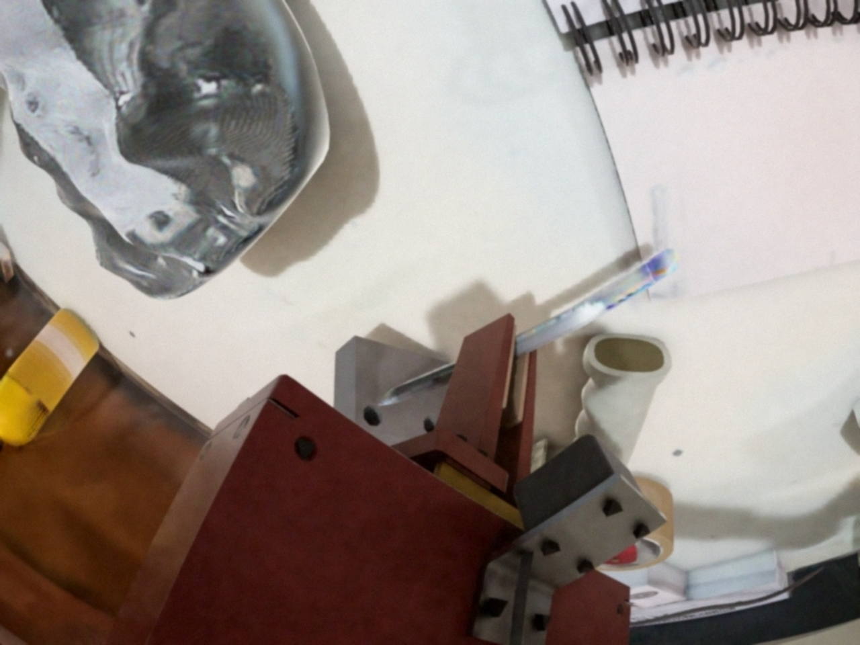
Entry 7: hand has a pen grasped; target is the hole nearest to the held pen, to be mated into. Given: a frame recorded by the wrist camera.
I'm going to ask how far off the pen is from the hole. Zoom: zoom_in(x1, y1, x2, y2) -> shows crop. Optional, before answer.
zoom_in(320, 340, 420, 440)
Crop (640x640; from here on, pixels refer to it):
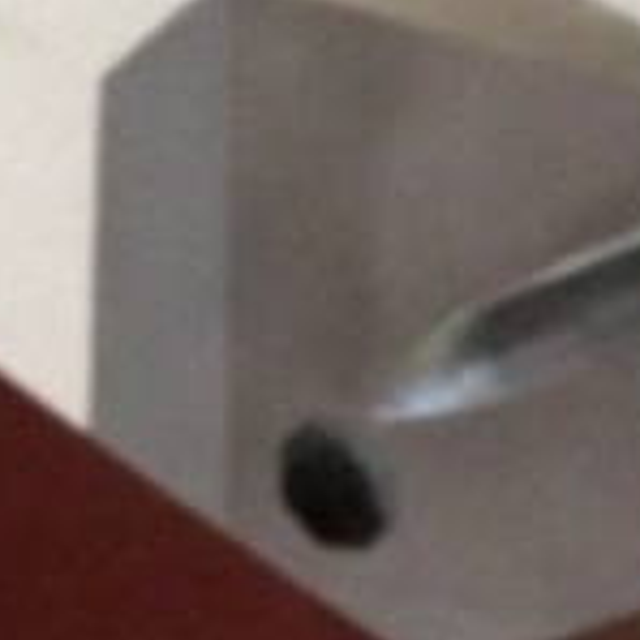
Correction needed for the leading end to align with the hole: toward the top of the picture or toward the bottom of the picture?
down
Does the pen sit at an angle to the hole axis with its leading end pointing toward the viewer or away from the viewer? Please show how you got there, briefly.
If it were straight, the pen would be seen about 38° from end-on
It's seen about 41° from end-on
Its tail end leans 41 - 38 = 3° away from the viewer, so its leading end points toward the viewer
So: toward
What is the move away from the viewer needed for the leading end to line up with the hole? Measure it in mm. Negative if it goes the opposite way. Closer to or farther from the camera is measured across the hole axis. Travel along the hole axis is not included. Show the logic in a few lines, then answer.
Leading end at (368, 409), hole at (339, 483)
Gap along the axis ≈ 3.6 mm
Pushed straight in, it lands at (344, 422)
Its miss has a component of 33.8 px away from the viewer
Scale that way ≈ 10.13 px/mm
Offset = 33.8 / 10.13 = 3.3 mm
So: -3.3
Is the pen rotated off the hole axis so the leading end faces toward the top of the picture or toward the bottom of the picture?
up
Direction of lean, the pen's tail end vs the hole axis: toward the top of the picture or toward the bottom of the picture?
down
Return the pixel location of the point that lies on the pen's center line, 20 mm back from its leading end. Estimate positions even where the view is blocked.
(531, 334)
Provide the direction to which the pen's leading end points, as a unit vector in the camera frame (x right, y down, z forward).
[-0.68, 0.40, 0.61]
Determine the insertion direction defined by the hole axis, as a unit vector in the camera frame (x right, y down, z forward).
[-0.62, 0.44, 0.65]
